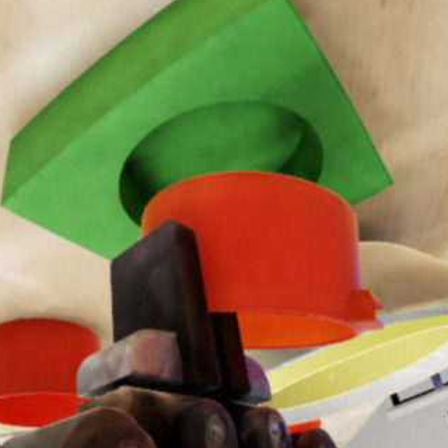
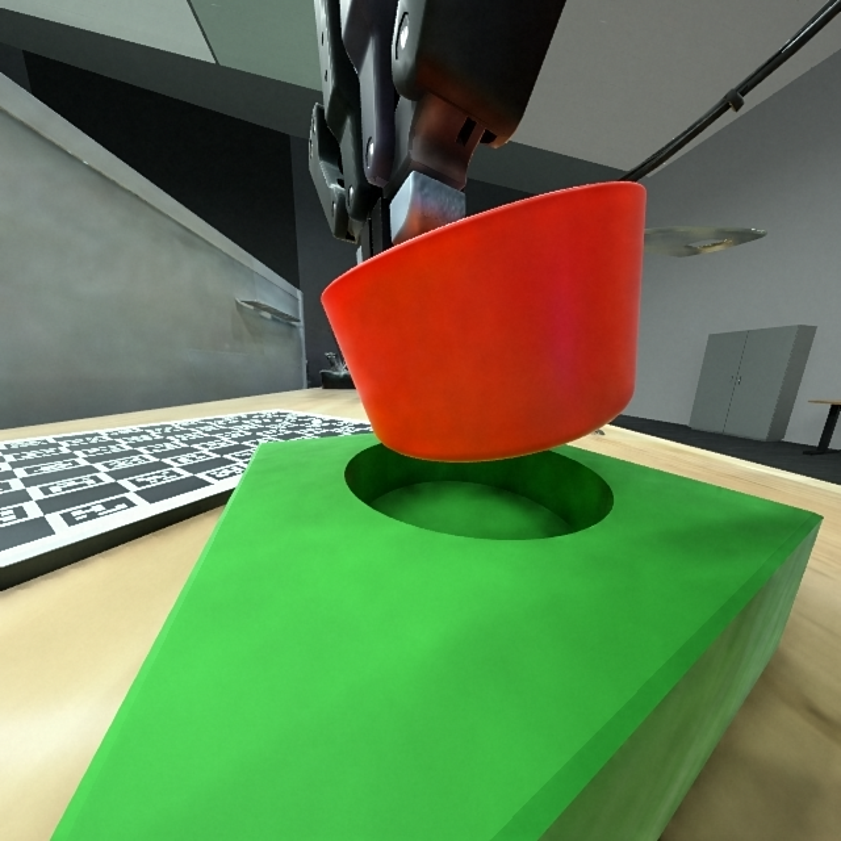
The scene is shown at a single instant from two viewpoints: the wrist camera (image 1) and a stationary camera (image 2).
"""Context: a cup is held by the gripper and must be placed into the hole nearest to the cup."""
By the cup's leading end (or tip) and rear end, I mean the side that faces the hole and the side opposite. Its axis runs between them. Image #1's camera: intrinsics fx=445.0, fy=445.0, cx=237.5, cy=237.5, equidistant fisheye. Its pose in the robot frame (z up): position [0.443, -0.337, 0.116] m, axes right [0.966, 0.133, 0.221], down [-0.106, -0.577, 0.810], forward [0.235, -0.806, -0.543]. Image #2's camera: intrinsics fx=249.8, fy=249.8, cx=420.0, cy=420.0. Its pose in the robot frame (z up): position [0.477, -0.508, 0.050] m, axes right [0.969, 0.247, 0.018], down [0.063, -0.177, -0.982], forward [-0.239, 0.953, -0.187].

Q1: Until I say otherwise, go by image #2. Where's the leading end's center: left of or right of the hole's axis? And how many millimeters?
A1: right, 4.0 mm

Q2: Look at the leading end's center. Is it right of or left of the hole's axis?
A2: right

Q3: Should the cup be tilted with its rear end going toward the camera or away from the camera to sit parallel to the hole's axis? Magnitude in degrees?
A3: away, 14.1 degrees

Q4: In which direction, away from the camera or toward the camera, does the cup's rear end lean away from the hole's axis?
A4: toward

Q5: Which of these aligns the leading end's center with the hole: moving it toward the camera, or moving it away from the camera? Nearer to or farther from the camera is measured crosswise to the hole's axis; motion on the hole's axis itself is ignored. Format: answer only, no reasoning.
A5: toward

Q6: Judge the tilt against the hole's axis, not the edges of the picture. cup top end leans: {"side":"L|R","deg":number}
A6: {"side":"L","deg":12.7}

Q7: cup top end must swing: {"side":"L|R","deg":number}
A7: {"side":"R","deg":12.7}
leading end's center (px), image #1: (249, 219)
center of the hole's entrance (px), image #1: (224, 183)
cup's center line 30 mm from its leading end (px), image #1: (247, 321)
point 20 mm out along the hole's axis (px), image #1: (238, 234)
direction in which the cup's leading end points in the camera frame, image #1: [0.03, -0.93, 0.37]
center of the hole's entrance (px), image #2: (466, 463)
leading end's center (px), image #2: (485, 403)
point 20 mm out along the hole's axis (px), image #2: (470, 391)
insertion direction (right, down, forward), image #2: [-0.02, 0.98, 0.19]
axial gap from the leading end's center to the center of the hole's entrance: 16.8 mm
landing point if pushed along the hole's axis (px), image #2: (481, 462)
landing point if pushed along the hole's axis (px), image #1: (237, 177)
